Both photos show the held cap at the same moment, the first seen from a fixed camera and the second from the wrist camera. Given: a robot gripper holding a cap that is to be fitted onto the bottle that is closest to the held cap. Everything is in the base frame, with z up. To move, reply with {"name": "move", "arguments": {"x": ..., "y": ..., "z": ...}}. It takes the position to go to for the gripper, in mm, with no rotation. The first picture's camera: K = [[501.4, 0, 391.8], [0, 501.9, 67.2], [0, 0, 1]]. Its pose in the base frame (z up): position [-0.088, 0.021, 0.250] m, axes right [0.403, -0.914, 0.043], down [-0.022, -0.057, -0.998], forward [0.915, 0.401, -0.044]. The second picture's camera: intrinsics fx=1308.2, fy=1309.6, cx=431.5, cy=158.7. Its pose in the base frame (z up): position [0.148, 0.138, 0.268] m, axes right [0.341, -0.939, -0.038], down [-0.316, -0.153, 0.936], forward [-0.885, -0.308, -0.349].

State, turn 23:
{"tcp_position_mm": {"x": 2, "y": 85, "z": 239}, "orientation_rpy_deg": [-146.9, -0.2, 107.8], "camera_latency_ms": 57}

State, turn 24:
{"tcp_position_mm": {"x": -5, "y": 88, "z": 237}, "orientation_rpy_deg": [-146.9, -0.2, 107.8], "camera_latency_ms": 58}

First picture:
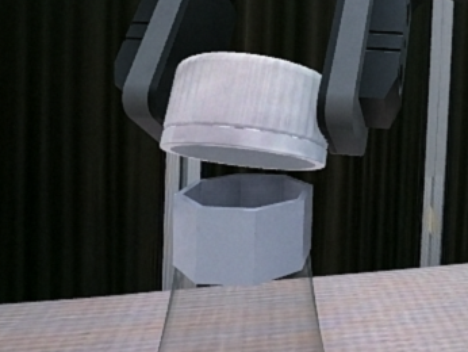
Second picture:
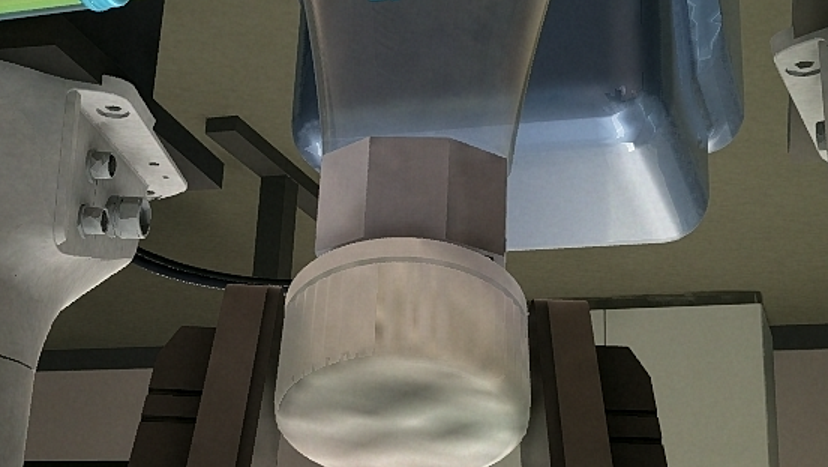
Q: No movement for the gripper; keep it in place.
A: {"name": "move", "arguments": {"x": -5, "y": 88, "z": 237}}

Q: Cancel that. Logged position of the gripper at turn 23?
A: {"x": 2, "y": 85, "z": 239}

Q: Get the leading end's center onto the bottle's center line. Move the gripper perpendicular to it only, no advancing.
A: {"name": "move", "arguments": {"x": -5, "y": 87, "z": 237}}
